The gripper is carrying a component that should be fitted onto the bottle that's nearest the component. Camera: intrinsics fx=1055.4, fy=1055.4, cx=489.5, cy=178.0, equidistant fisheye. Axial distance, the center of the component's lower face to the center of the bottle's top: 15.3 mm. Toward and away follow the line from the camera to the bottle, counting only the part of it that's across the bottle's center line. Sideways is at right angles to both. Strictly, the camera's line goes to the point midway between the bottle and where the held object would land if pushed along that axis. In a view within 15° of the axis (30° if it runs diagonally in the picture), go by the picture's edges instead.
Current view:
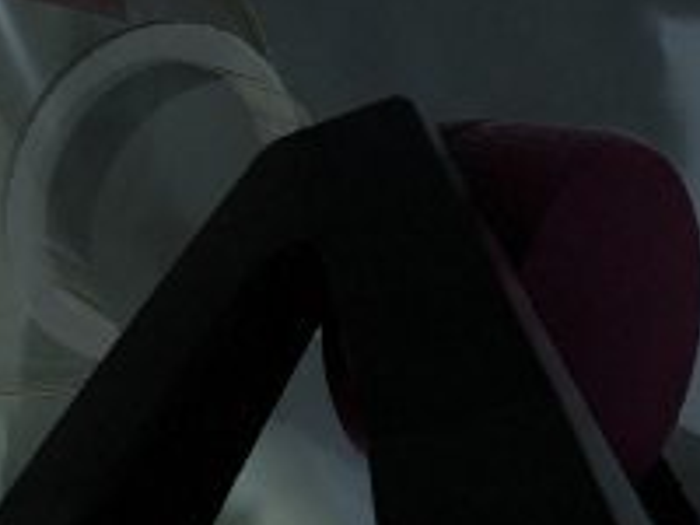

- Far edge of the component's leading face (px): (547, 345)
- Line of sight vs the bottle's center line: 39°
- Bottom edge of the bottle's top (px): (162, 364)
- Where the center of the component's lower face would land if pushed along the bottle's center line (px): (332, 250)
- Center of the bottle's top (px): (223, 226)
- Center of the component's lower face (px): (453, 303)
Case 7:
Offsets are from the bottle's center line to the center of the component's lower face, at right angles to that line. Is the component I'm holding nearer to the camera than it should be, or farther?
It's farther than it should be.
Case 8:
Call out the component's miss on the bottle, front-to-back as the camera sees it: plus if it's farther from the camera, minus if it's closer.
+13.1 mm
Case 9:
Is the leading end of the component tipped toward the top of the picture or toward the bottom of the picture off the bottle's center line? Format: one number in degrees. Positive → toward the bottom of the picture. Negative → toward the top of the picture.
9
